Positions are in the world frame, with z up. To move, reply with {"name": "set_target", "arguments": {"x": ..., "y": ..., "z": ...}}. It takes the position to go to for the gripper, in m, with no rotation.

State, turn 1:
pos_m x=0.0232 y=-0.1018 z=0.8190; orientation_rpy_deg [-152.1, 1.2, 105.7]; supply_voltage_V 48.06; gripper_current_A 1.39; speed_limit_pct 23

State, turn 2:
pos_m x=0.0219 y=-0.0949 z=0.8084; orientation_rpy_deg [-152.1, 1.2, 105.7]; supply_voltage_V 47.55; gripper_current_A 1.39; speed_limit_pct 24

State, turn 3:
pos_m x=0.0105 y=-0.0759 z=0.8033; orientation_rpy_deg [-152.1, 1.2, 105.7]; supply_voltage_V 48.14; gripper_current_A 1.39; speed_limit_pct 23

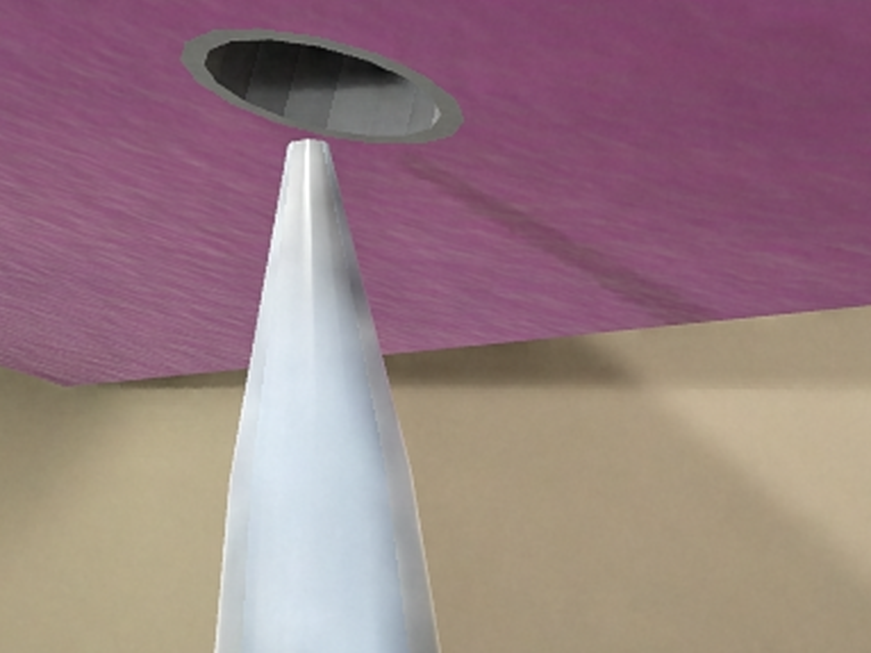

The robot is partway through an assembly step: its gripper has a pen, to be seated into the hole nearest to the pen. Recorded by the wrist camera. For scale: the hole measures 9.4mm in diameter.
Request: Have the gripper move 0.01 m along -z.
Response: {"name": "set_target", "arguments": {"x": 0.0105, "y": -0.0759, "z": 0.7933}}
